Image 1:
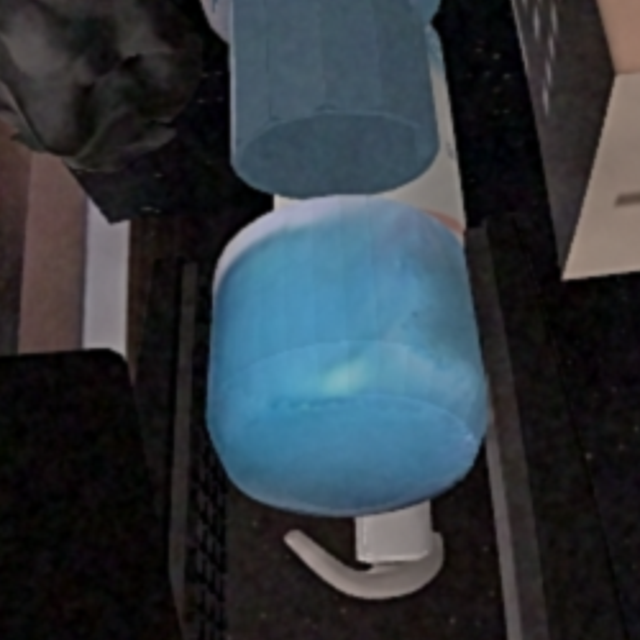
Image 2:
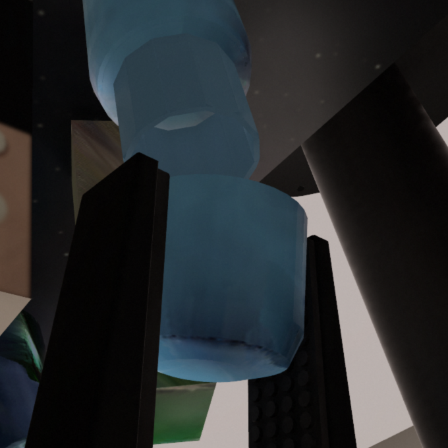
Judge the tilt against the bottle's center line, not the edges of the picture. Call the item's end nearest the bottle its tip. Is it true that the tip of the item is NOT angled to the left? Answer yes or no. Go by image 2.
yes
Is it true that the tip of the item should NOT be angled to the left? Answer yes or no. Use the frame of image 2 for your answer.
no
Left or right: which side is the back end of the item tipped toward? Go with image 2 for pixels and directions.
Left
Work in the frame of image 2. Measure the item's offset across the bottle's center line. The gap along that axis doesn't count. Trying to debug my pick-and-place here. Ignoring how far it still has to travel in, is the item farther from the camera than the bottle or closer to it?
Closer
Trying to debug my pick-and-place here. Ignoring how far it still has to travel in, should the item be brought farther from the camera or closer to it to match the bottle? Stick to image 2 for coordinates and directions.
Farther
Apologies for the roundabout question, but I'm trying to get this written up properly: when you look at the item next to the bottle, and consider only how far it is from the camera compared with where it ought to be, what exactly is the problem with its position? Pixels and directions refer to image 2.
It's too close to the camera
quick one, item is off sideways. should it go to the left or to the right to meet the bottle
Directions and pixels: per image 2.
to the left
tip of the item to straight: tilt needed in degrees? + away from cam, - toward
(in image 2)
+14°
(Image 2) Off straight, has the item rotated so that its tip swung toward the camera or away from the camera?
Toward the camera
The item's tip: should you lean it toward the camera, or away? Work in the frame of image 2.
away
